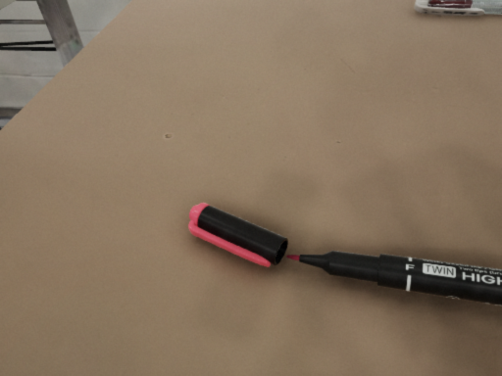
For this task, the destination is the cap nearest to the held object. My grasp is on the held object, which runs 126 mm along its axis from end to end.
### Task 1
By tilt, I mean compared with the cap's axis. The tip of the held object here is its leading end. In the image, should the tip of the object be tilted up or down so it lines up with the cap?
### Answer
up

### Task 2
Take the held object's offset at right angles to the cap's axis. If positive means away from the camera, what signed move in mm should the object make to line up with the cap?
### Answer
-2.0 mm

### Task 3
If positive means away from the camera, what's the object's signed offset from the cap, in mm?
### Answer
+2.0 mm

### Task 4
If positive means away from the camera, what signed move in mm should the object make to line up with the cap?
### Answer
-2.0 mm

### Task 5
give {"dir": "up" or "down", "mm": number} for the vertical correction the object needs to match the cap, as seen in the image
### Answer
{"dir": "up", "mm": 0.7}
